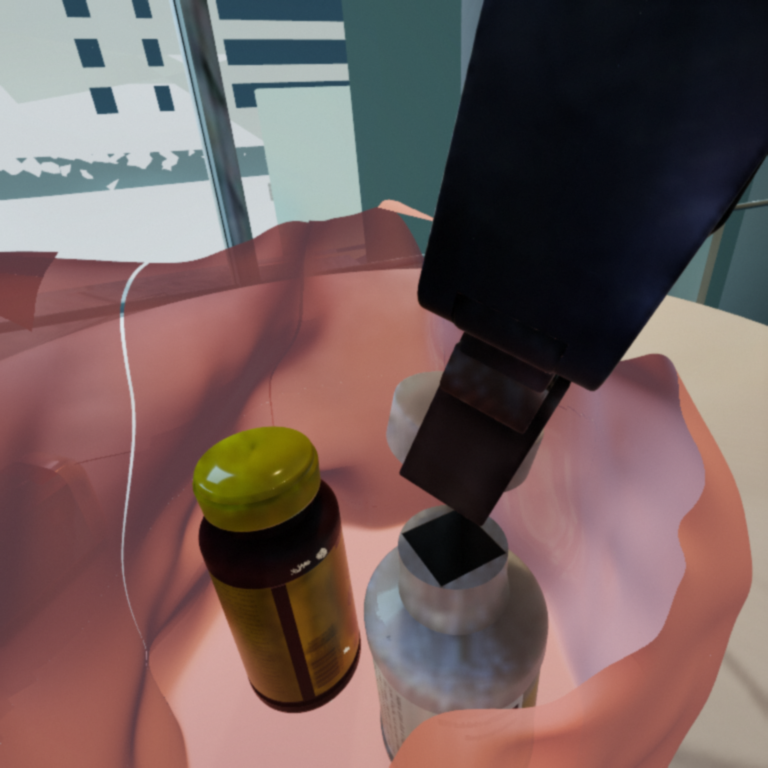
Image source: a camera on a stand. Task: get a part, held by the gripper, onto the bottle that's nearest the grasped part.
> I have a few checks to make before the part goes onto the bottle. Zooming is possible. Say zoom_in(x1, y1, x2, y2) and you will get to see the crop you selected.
zoom_in(320, 410, 590, 680)
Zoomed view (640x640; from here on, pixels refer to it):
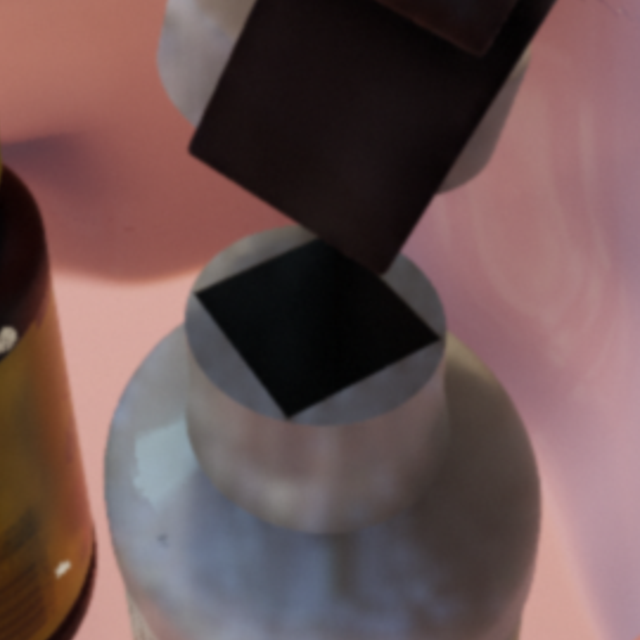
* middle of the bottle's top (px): (313, 314)
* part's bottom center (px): (325, 81)
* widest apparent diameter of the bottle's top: 265 px
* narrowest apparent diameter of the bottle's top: 200 px
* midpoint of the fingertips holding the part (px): (360, 109)
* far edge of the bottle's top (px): (312, 223)
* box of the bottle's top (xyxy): [183, 224, 447, 426]
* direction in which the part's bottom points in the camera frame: [-0.16, 0.87, 0.46]
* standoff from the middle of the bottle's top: 27.3 mm
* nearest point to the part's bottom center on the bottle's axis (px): (309, 129)
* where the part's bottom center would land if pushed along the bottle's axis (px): (327, 261)
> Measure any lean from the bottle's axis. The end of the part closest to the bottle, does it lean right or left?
It leans left.
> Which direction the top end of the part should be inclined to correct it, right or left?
It should be inclined to the left.
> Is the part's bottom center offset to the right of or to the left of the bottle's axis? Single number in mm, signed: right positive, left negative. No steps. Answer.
1.8
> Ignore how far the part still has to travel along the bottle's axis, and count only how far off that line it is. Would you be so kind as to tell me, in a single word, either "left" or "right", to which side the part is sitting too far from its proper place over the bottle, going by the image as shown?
right
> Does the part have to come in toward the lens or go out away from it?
in
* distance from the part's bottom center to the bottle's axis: 9.0 mm
